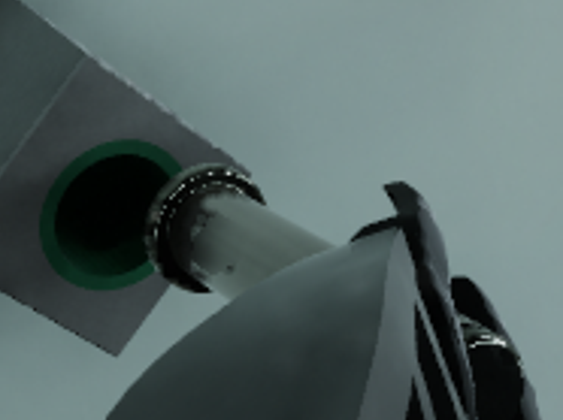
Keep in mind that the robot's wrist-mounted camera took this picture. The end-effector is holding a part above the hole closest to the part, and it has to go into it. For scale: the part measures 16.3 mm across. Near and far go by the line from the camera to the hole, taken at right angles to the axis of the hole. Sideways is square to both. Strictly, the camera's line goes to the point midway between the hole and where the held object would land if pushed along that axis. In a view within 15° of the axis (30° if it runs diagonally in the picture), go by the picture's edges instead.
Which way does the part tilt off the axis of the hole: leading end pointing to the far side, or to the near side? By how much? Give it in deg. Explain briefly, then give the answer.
If it were straight, the part would be seen about 35° from end-on
It's seen about 30° from end-on
Its back end leans 35 - 30 = 5° to the near side, so its leading end points to the far side
Answer: Far side, 5 degrees

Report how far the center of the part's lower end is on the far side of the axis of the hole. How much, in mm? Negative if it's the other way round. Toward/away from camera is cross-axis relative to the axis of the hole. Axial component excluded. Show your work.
Leading end at (202, 225), hole at (116, 216)
Gap along the axis ≈ 15.6 mm
Pushed straight in, it lands at (152, 180)
Its miss has a component of 1.3 px to the far side
Scale that way ≈ 6.27 px/mm
Offset = 1.3 / 6.27 = 0.2 mm
Answer: 0.2

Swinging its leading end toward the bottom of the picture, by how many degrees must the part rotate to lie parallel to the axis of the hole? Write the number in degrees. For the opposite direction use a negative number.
-5

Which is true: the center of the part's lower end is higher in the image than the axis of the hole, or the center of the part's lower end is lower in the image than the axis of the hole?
Higher

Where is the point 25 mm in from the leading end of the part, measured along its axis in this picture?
(298, 286)

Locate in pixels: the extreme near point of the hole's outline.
(74, 177)

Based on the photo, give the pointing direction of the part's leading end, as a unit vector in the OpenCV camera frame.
[-0.44, -0.21, 0.88]

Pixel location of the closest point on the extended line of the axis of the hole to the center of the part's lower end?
(165, 263)

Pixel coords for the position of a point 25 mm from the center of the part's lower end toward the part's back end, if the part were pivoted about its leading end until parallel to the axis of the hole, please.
(299, 311)
